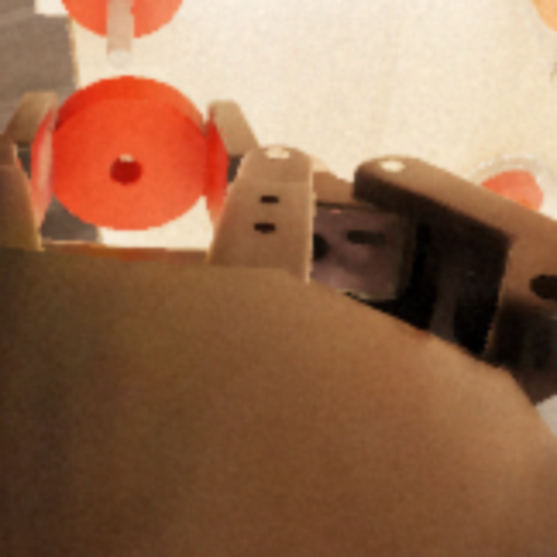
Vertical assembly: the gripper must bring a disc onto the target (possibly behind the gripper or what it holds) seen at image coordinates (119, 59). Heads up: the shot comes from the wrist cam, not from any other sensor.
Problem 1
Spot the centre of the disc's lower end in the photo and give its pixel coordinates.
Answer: (129, 143)

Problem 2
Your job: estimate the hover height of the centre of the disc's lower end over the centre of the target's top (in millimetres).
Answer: 31.0 mm

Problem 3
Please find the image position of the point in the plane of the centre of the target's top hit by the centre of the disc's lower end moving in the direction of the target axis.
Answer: (128, 58)

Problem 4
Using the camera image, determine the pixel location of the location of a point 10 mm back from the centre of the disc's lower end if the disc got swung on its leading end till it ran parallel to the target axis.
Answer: (129, 175)

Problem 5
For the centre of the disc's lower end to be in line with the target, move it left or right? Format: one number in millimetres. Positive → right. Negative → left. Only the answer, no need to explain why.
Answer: -2.2

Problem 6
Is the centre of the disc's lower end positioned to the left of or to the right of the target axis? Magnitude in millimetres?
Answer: Right, 2.2 mm

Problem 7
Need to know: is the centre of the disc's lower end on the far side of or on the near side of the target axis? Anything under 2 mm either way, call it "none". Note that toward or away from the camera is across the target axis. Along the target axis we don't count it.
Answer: none

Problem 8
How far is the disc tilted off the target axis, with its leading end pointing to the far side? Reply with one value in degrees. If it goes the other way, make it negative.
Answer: 12

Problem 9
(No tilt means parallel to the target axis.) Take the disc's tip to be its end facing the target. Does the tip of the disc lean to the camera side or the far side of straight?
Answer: It leans to the far side, by 12°.
